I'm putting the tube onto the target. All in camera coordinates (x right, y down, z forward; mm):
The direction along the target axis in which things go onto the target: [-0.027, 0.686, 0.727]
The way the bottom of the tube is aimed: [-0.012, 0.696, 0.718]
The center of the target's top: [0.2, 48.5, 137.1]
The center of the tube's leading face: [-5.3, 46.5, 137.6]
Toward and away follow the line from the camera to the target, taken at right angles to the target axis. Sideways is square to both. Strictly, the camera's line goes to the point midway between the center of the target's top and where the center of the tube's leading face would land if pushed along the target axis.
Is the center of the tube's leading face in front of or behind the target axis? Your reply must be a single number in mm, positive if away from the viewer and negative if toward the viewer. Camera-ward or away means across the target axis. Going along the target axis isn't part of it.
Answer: 1.7

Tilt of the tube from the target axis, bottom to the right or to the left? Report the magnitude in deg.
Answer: right, 1°

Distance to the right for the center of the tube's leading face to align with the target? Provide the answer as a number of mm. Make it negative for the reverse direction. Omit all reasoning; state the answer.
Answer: 5.6

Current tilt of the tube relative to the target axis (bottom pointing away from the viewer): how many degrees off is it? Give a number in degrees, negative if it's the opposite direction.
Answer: -1
